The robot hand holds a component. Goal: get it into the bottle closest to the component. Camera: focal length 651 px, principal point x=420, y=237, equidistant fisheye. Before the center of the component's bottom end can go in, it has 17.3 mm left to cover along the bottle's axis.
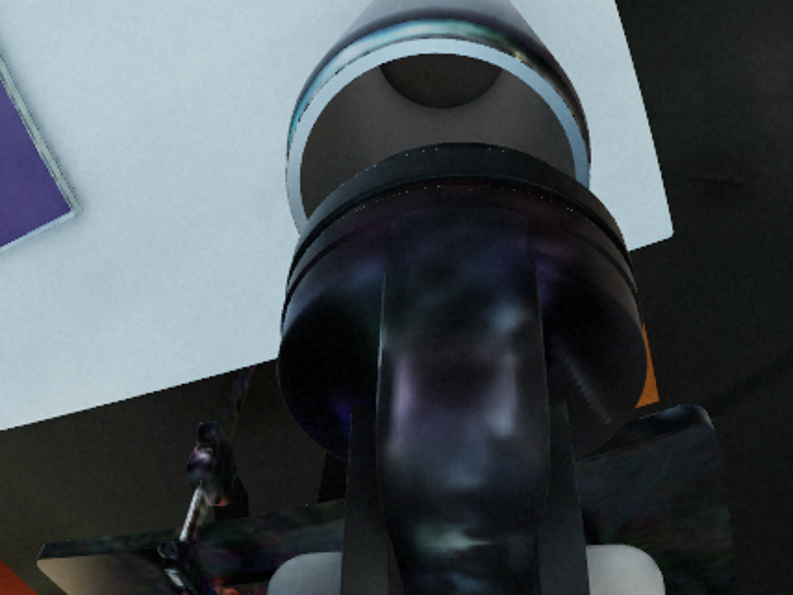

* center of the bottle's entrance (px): x=437, y=190
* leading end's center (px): x=460, y=269
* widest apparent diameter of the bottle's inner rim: 276 px
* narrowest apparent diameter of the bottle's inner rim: 253 px
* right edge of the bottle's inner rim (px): x=576, y=188
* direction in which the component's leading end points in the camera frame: [0.03, -0.63, 0.78]
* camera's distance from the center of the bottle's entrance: 16.3 cm
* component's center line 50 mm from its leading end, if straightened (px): x=465, y=416
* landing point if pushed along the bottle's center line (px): x=459, y=235

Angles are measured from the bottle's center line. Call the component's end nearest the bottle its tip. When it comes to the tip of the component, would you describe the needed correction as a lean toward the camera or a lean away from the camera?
Away

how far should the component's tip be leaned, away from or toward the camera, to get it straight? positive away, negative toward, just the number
+11°

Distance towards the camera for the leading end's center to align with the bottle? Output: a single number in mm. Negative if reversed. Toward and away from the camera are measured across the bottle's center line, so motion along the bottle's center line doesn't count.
12.8

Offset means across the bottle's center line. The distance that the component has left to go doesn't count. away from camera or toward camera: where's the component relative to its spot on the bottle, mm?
away from camera, 12.8 mm

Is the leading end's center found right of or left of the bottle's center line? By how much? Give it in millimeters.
right, 5.3 mm
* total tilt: 11°
